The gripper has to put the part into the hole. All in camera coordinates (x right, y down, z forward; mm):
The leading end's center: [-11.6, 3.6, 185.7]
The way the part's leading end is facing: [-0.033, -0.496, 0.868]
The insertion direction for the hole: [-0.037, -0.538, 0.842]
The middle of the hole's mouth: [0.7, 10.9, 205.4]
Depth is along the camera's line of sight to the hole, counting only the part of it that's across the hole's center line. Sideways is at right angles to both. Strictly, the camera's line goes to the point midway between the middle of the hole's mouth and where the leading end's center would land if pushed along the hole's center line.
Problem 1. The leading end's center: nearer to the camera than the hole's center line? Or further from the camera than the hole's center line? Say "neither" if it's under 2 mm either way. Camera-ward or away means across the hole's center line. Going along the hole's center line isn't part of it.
nearer
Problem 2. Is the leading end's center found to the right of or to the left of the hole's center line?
left
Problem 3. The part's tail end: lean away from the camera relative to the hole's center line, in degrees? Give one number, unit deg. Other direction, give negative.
-3
